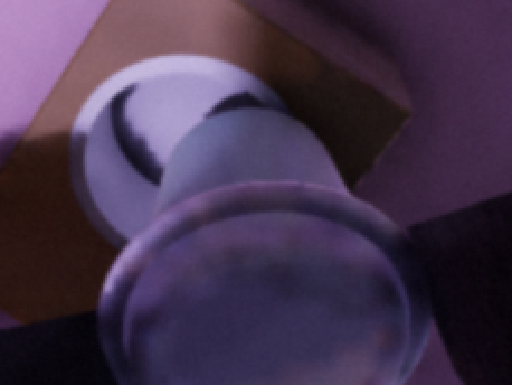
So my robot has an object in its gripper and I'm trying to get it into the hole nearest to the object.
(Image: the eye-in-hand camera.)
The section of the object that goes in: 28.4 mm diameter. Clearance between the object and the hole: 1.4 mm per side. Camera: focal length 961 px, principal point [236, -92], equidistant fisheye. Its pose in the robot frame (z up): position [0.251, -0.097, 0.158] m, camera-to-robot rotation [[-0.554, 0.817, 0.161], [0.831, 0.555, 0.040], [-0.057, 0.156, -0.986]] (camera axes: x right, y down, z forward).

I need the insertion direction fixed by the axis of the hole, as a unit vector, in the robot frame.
[0.00, 0.00, -1.00]
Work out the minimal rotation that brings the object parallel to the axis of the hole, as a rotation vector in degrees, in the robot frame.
[7, 1, 0]
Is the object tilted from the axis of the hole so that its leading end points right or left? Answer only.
Left
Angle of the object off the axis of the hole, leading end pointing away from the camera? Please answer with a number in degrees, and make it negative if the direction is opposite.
-2
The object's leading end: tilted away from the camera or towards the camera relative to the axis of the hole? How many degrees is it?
2 degrees towards
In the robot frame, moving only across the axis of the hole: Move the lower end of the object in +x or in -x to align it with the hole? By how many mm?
5 mm +x
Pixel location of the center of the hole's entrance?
[186, 169]
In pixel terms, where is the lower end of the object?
[247, 179]
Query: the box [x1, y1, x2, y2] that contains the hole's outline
[84, 71, 291, 259]
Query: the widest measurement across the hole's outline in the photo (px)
208
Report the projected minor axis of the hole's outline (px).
185
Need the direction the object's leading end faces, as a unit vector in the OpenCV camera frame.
[-0.05, -0.22, 0.98]
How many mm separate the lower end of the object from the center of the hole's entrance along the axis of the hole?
1 mm
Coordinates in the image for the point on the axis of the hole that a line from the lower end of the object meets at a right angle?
[185, 173]
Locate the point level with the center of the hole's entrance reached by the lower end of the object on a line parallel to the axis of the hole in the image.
[248, 175]
